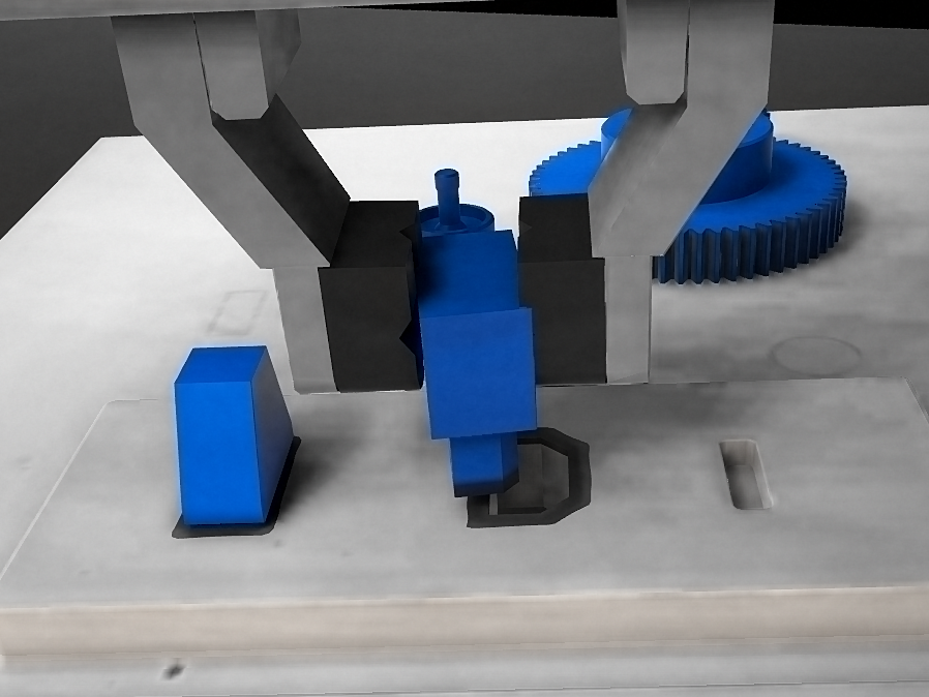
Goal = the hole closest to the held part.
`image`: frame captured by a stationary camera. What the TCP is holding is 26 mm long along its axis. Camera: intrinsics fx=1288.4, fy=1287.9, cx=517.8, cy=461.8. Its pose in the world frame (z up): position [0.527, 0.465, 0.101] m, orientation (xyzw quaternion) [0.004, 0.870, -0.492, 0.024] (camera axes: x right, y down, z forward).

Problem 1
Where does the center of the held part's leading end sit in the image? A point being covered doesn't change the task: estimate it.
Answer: (482, 456)

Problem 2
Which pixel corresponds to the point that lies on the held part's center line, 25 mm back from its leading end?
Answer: (469, 278)

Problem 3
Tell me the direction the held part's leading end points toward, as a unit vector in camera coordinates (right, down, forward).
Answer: [0.04, 0.82, 0.57]

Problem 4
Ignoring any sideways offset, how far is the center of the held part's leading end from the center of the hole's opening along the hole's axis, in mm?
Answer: 3.1 mm

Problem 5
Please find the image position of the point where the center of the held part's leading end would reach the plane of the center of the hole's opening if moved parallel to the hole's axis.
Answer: (483, 477)

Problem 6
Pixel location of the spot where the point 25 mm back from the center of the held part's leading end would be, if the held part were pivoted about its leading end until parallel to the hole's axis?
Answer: (469, 273)

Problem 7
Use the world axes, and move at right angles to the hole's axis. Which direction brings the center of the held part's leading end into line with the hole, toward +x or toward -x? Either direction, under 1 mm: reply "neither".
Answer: -x

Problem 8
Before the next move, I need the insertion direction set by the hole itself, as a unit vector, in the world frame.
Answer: [0.00, 0.00, -1.00]

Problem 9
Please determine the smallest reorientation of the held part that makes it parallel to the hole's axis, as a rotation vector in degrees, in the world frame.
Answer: [4, 0, 0]

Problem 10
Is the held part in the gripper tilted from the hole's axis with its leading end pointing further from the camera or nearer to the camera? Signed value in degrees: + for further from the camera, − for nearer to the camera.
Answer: 4

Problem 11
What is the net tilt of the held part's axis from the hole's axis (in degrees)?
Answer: 4 degrees
